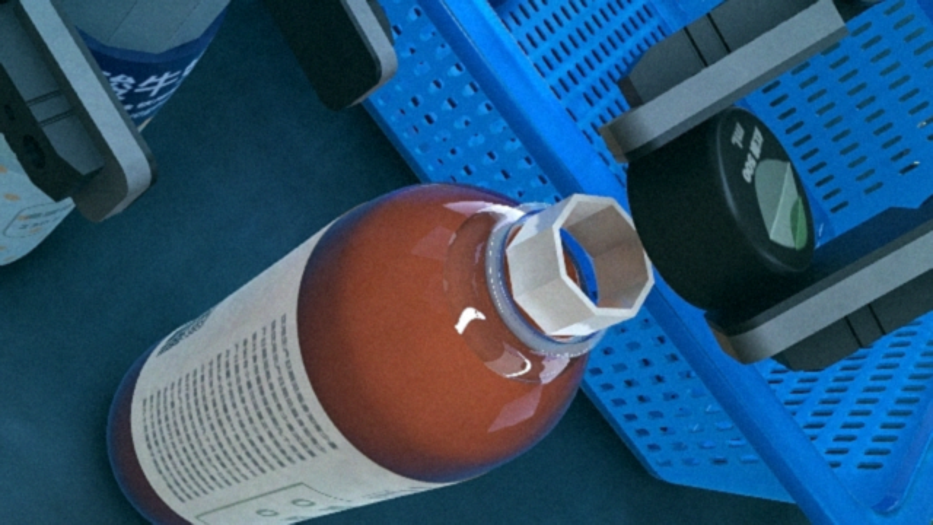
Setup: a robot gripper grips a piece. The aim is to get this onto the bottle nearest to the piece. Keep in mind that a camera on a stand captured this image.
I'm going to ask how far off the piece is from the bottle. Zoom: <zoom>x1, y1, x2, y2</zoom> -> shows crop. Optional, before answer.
<zoom>430, 40, 780, 390</zoom>
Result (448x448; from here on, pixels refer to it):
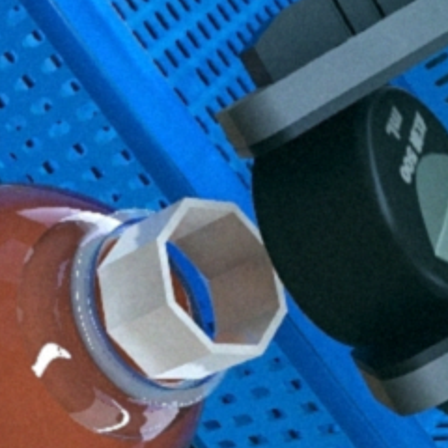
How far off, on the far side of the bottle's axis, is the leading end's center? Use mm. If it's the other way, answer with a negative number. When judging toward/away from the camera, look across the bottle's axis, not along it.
-4.0
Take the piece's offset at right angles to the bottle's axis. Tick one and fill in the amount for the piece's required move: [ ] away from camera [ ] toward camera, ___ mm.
Away from camera, 4.0 mm
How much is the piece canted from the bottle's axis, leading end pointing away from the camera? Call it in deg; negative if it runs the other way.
-12
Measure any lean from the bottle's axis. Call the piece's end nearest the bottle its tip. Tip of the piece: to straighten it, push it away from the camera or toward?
Away
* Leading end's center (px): (321, 238)
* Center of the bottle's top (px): (223, 276)
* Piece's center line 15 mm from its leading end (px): (419, 194)
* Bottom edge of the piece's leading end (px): (370, 345)
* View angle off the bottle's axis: 47 deg
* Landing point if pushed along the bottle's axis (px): (208, 289)
